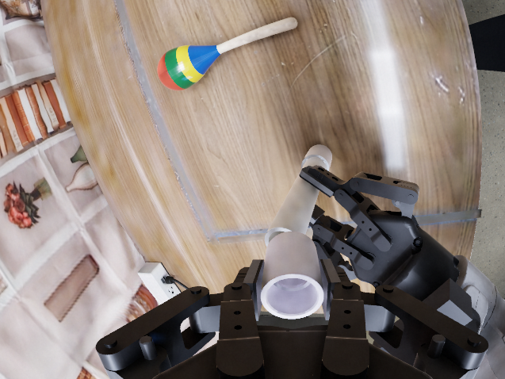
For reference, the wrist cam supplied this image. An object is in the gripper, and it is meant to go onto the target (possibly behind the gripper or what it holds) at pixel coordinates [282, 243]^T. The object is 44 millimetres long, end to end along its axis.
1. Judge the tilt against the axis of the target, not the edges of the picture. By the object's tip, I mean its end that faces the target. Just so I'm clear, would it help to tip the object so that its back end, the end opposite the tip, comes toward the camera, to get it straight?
No
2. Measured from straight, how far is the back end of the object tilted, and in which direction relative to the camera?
12°, toward the camera
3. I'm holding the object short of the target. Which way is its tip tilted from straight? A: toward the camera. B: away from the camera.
B
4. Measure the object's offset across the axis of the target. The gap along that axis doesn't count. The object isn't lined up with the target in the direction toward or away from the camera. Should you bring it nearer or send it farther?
Farther
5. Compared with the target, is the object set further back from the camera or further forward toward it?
Further forward
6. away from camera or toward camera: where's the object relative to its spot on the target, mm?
toward camera, 3.1 mm
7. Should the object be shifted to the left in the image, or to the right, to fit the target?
It should be shifted to the left.
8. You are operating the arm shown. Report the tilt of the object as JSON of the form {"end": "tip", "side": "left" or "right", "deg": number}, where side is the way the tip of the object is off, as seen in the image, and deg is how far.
{"end": "tip", "side": "left", "deg": 12}
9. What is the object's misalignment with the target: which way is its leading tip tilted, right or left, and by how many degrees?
Left, 12 degrees
